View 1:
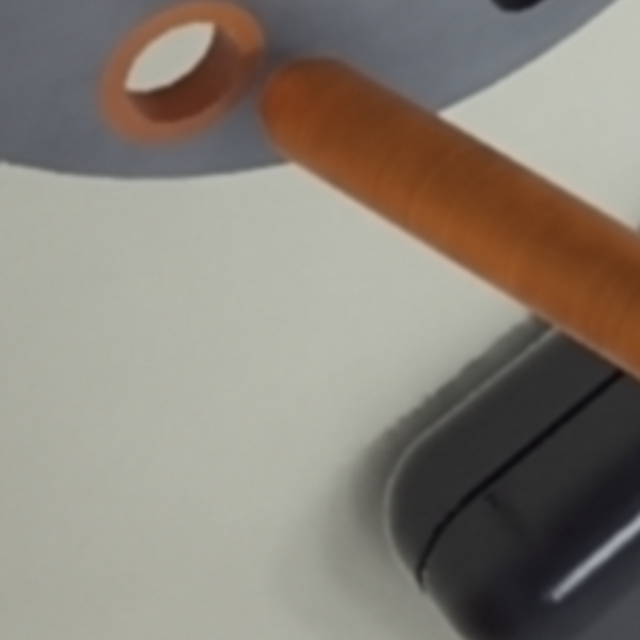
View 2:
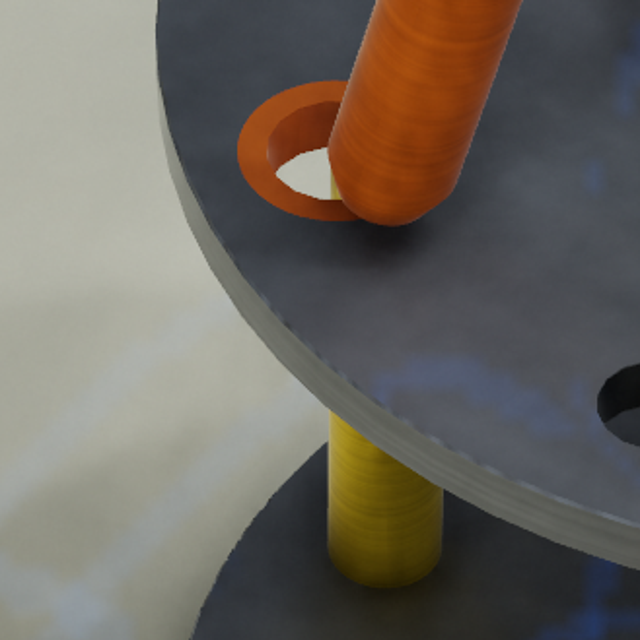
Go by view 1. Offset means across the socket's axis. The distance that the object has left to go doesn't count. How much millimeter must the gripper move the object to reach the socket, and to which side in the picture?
6.8 mm to the left
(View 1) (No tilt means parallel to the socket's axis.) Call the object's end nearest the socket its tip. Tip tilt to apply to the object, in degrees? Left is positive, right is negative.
-12.7°
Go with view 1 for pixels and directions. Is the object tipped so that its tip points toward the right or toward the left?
Its tip points toward the left.
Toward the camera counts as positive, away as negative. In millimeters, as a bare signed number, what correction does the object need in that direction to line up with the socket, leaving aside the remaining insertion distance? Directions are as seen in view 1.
7.7
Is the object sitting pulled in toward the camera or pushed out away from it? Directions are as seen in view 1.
Pushed out away from the camera, 7.7 mm.
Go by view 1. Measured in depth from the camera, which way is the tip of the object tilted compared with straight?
Away from the camera
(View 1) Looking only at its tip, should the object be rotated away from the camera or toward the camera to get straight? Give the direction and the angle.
Toward the camera, 1.8°
